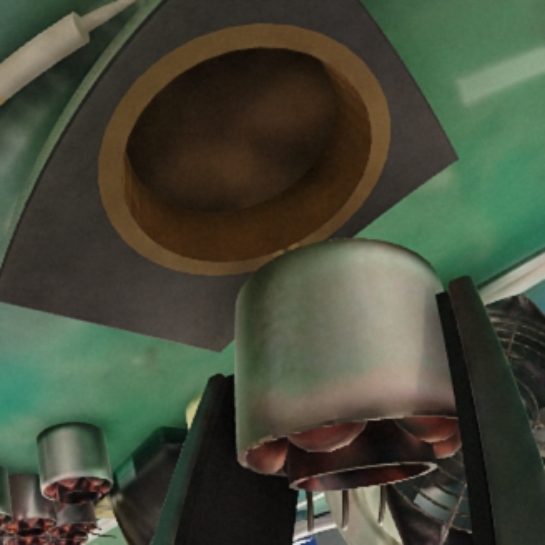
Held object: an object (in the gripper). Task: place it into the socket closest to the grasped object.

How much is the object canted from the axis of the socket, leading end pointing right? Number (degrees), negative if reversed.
15.3
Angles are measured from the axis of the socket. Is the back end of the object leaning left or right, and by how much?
Left, 15.3°
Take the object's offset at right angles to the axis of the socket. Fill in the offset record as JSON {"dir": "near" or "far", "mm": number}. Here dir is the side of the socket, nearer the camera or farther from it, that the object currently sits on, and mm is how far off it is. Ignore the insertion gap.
{"dir": "far", "mm": 28.6}
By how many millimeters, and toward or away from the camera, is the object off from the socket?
28.6 mm away from the camera.
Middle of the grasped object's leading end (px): (339, 308)
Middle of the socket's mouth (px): (252, 169)
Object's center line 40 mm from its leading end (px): (365, 495)
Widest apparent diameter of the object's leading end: 207 px
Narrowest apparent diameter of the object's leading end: 118 px
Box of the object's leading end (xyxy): [235, 235, 440, 356]
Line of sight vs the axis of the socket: 33.8°
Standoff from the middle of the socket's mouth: 19.9 mm
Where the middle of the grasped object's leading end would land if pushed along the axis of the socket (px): (309, 248)
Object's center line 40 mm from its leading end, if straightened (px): (422, 478)
